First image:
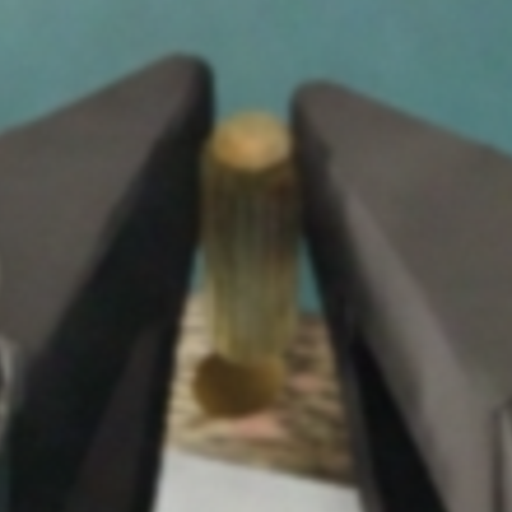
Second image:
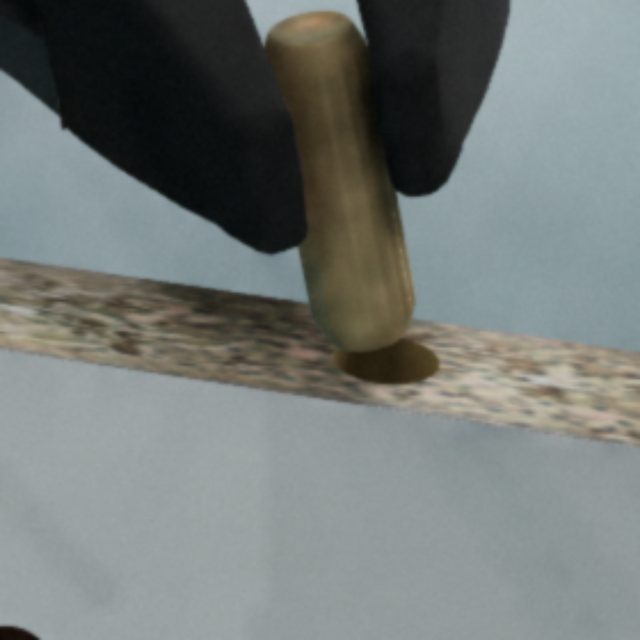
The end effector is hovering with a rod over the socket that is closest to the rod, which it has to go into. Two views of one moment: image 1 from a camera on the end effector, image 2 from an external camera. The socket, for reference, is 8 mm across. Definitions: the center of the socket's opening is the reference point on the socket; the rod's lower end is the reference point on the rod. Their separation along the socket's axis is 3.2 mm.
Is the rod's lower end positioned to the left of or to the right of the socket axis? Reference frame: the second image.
Left
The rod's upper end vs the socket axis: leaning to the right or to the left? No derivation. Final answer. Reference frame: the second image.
Left
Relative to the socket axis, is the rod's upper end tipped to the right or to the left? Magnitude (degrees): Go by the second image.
Left, 15 degrees
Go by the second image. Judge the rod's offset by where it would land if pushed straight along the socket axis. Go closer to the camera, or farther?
Farther.
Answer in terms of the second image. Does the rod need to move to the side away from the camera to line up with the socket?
Yes
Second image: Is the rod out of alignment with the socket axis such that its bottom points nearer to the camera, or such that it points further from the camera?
Further
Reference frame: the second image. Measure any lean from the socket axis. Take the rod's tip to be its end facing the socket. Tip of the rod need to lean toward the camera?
Yes
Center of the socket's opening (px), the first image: (237, 380)
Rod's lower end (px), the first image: (249, 337)
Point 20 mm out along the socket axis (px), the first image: (172, 229)
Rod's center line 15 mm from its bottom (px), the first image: (251, 221)
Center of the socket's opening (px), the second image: (386, 360)
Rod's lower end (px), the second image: (369, 332)
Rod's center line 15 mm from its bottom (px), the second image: (333, 150)
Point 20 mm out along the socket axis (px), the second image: (410, 113)
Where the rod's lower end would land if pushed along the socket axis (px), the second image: (365, 371)
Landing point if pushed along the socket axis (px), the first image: (259, 360)
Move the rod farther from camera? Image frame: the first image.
No
